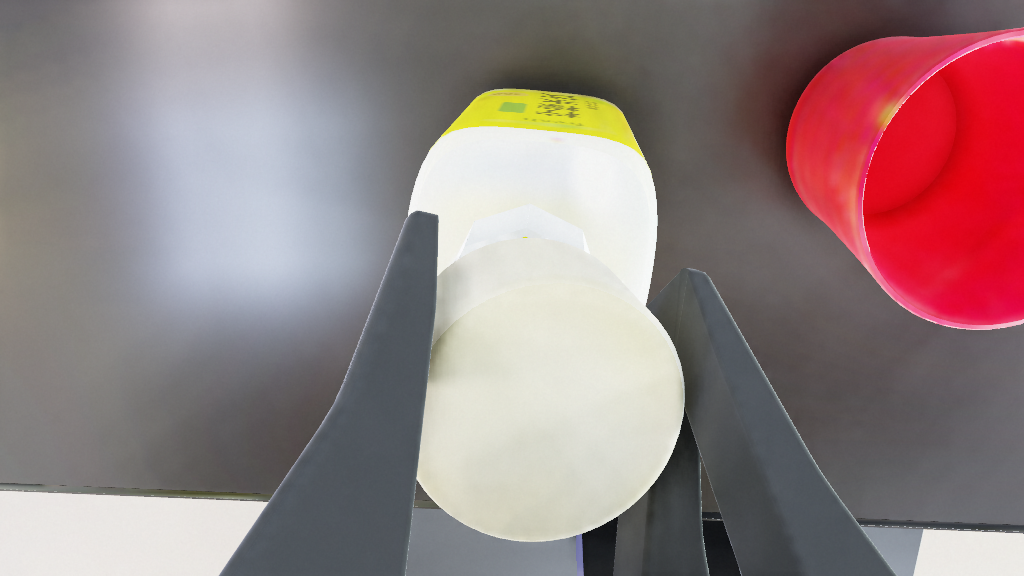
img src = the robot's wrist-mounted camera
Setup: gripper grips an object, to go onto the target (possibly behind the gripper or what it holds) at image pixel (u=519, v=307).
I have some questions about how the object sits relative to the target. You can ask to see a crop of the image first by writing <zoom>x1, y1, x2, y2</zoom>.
<zoom>270, 100, 710, 540</zoom>
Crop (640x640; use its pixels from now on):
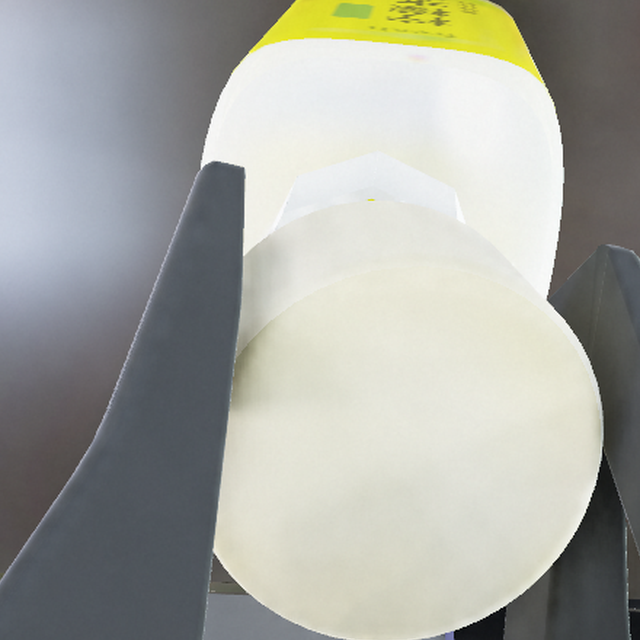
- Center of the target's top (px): (362, 302)
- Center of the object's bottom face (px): (368, 373)
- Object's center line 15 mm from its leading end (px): (394, 435)
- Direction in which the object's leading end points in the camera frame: [-0.13, -0.27, 0.95]
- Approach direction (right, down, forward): [0.05, -0.33, 0.94]
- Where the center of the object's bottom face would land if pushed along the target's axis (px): (378, 276)
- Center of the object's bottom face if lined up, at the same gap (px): (349, 403)
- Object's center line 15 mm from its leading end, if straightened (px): (361, 446)

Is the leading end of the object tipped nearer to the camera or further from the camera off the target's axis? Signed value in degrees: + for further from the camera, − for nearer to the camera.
5

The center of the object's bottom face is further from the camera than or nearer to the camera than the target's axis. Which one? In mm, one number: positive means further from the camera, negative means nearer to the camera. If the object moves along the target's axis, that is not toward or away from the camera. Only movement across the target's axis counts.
-3

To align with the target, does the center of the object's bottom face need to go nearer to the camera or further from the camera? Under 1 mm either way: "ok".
Further
